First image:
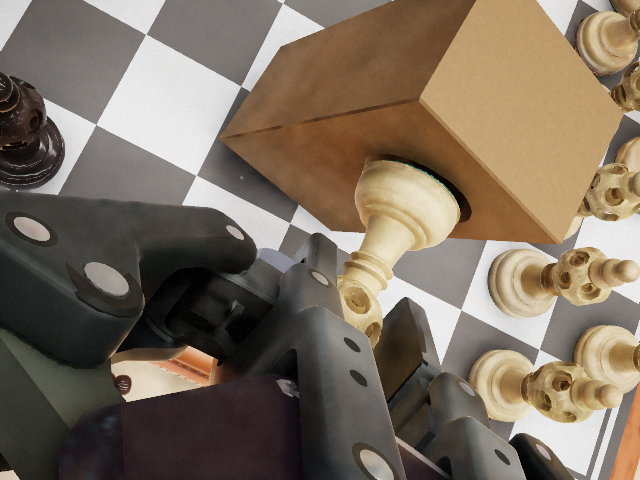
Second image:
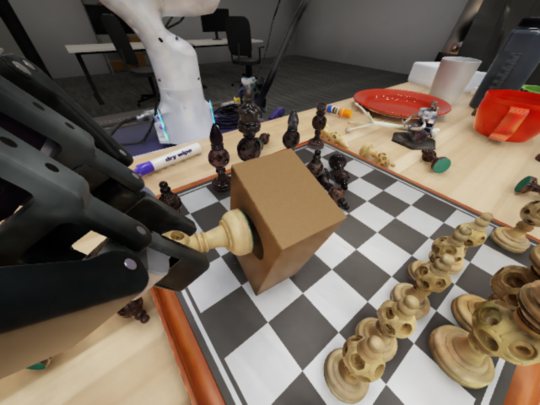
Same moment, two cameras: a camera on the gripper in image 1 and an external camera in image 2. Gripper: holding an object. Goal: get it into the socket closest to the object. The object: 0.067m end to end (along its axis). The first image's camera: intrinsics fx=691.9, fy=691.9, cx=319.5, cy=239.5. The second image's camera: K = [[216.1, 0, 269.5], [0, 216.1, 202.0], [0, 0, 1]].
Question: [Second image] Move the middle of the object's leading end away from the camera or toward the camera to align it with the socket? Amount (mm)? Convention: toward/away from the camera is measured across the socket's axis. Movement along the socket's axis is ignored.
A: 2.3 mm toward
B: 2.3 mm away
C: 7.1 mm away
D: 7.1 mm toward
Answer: B
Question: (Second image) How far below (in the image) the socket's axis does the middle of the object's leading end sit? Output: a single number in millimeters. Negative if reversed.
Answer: -4.8
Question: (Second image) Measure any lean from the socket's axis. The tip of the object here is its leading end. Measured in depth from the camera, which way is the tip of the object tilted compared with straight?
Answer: Away from the camera
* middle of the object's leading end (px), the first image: (411, 192)
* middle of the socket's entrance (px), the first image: (416, 190)
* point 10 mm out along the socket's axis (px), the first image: (400, 219)
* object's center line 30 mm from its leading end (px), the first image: (361, 283)
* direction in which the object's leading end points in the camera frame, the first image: [0.48, -0.80, 0.37]
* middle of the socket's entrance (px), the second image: (251, 235)
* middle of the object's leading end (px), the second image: (243, 230)
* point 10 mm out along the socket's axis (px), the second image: (236, 242)
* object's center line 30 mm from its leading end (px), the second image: (195, 245)
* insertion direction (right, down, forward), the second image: [0.86, -0.33, 0.40]
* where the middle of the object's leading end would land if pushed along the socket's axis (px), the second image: (249, 228)
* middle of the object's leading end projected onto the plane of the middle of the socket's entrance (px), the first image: (417, 182)
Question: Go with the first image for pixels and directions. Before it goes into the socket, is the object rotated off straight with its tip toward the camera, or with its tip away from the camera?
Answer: It's rotated with its tip away from the camera.
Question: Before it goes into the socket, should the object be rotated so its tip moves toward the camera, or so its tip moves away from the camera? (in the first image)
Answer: It should be rotated so its tip moves toward the camera.
